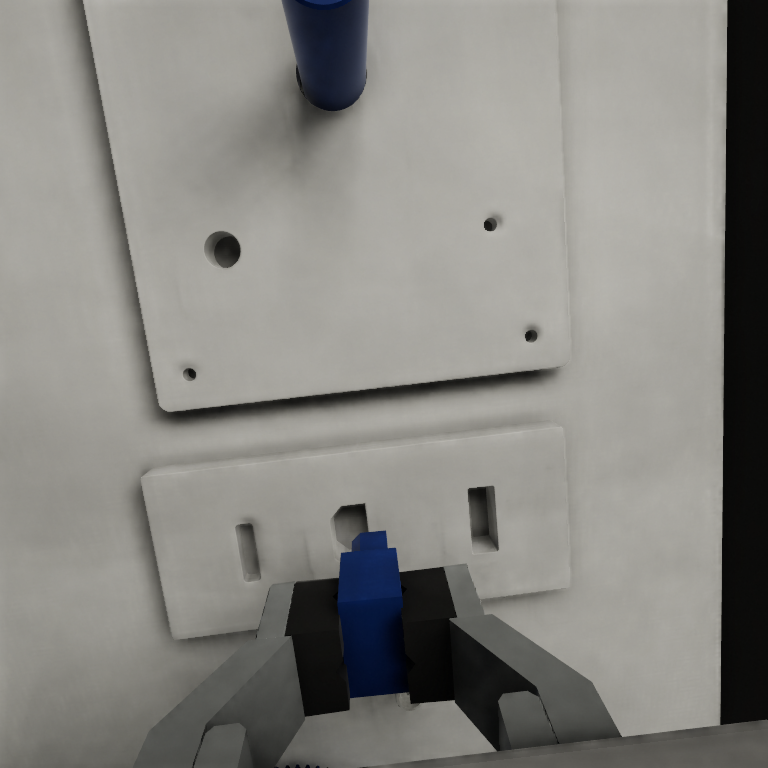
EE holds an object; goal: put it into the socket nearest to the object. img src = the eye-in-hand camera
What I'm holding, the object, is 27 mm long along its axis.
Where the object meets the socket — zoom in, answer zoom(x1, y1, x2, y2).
zoom(210, 410, 520, 720)
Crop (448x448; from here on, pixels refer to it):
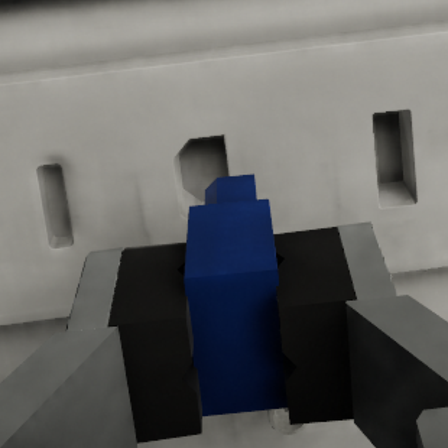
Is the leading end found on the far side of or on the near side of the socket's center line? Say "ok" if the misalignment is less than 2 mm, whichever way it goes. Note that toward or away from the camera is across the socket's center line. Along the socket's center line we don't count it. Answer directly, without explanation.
near side
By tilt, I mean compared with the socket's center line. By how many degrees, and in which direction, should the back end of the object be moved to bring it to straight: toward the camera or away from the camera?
4°, toward the camera
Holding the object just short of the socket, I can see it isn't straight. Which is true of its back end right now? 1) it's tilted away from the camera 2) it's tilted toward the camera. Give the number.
1
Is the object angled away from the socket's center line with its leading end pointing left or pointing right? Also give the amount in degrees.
right, 1°
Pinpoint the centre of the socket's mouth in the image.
(203, 184)
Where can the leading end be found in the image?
(233, 221)
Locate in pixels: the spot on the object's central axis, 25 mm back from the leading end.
(237, 335)
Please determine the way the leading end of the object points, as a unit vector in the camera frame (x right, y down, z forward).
[-0.05, -0.24, 0.97]
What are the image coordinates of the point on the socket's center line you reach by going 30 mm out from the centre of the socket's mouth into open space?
(201, 277)
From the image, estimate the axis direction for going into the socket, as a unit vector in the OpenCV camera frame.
[-0.06, -0.16, 0.99]
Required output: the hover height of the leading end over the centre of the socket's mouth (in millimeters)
20.2 mm
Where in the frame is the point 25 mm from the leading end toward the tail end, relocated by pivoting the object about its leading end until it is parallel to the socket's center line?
(239, 322)
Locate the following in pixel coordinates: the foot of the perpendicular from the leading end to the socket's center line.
(201, 241)
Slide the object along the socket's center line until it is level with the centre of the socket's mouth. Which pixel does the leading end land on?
(230, 166)
